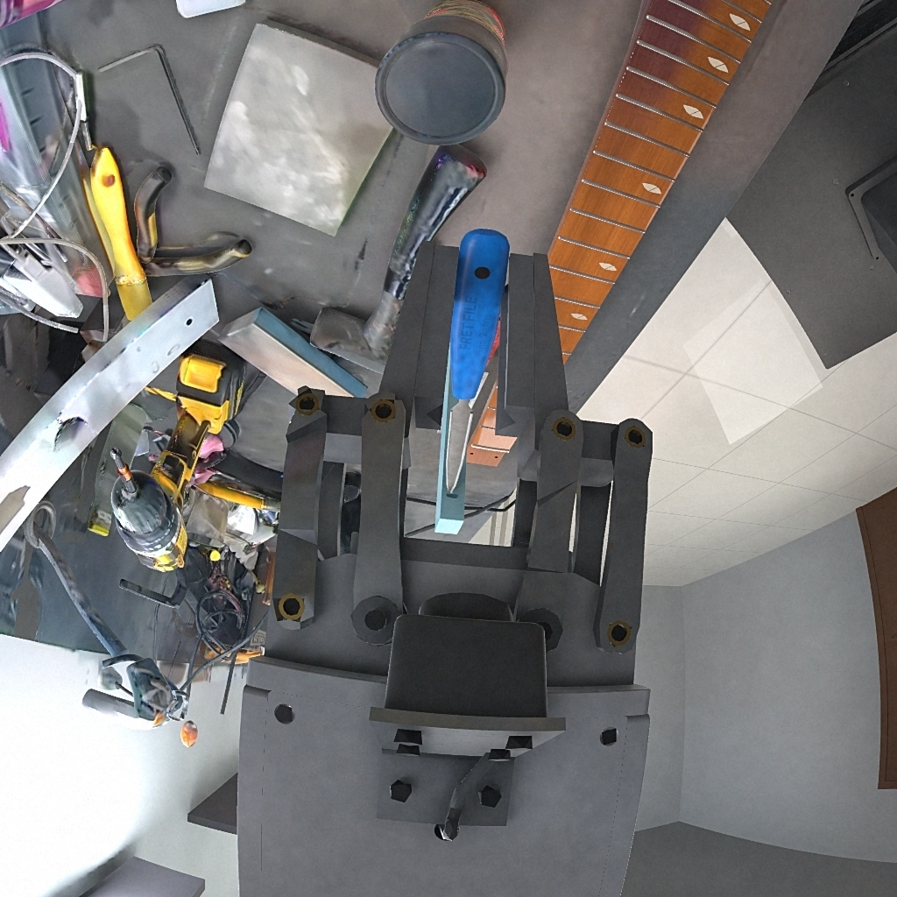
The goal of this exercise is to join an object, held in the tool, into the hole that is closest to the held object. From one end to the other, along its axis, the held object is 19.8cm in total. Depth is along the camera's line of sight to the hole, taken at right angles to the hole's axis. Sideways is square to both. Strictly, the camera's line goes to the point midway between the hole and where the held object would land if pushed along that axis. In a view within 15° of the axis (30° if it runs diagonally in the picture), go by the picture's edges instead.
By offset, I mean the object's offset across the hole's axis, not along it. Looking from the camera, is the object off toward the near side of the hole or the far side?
Far side
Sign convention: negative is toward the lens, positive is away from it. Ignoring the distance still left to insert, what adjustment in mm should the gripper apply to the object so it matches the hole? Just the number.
-2.0
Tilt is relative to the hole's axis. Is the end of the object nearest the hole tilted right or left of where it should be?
right
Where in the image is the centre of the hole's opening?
(452, 496)
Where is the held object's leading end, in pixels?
(450, 491)
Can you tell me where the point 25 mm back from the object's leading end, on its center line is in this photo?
(452, 475)
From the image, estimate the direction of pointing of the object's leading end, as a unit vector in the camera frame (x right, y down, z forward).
[-0.05, 0.48, 0.88]
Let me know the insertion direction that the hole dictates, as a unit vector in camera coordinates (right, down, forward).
[-0.14, 0.46, 0.87]
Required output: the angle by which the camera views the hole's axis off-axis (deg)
24
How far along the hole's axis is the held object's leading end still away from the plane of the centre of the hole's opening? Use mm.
0.8 mm
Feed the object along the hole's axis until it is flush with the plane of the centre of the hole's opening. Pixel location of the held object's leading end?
(450, 492)
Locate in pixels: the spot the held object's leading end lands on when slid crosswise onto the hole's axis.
(452, 495)
